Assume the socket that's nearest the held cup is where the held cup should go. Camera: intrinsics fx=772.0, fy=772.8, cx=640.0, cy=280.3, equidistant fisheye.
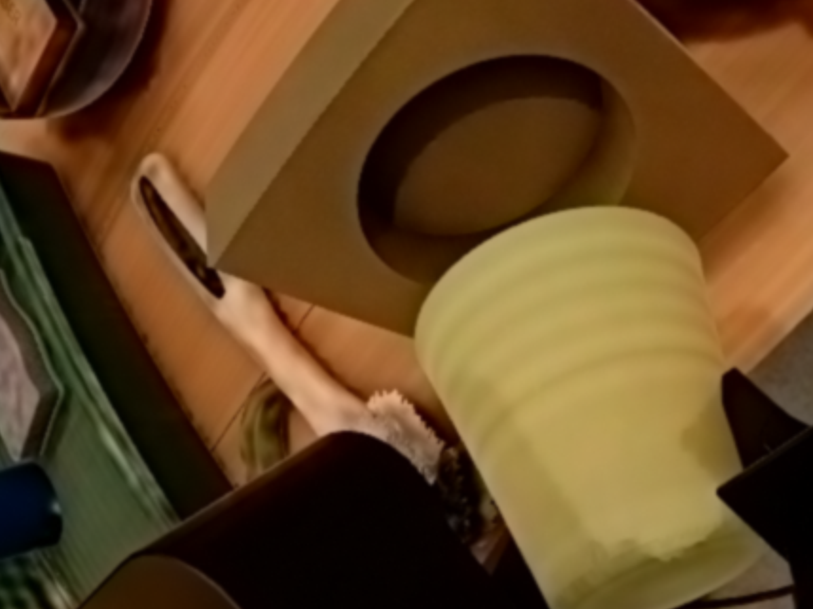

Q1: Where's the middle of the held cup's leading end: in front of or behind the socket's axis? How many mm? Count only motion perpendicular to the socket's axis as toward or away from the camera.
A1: behind, 20.6 mm

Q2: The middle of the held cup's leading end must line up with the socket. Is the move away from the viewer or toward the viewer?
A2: toward

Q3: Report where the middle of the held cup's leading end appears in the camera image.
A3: (561, 315)

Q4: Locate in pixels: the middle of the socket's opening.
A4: (502, 184)

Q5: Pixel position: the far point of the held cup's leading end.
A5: (596, 383)

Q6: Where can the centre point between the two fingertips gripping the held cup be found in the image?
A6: (632, 460)

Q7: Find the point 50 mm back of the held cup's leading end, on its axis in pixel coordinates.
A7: (626, 478)

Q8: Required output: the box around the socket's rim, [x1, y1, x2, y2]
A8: [357, 54, 636, 289]

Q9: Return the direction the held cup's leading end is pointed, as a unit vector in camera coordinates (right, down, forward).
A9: [-0.35, -0.73, 0.58]

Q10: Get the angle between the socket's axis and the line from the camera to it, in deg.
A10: 42.6 deg

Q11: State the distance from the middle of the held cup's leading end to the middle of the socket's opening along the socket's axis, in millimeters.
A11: 33.8 mm

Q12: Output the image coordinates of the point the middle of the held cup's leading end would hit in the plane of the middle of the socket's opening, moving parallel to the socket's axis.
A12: (520, 233)
